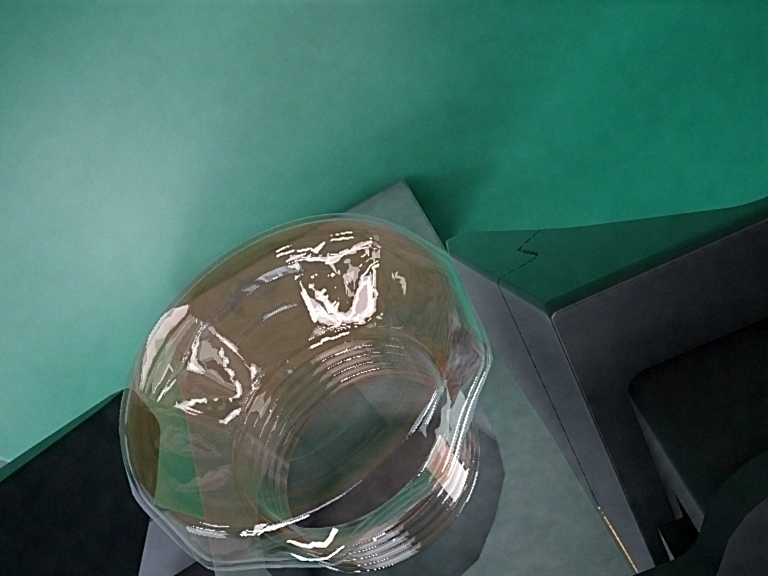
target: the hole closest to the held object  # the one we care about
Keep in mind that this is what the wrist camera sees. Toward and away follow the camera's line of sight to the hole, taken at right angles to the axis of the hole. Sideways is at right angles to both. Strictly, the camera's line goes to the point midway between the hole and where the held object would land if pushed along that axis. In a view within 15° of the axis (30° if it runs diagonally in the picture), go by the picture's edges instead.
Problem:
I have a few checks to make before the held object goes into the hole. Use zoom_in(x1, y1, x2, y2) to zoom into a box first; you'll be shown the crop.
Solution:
zoom_in(90, 116, 550, 576)
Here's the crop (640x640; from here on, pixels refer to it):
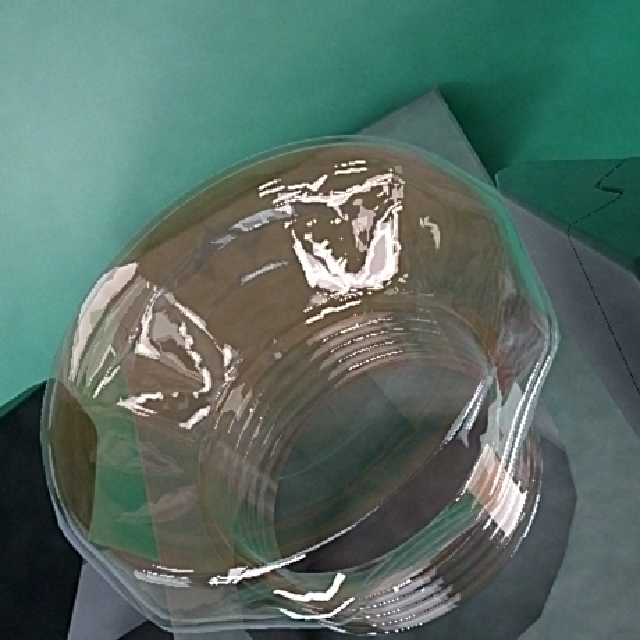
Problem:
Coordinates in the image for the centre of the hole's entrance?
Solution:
[395, 512]
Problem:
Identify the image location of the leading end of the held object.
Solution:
[396, 483]
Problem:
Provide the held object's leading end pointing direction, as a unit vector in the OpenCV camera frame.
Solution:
[0.37, 0.59, 0.72]
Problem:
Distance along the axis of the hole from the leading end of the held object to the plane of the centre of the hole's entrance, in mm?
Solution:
9 mm
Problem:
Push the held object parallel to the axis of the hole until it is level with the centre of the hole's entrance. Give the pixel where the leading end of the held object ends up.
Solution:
[419, 508]
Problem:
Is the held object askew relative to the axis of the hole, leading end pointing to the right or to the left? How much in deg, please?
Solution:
1° left
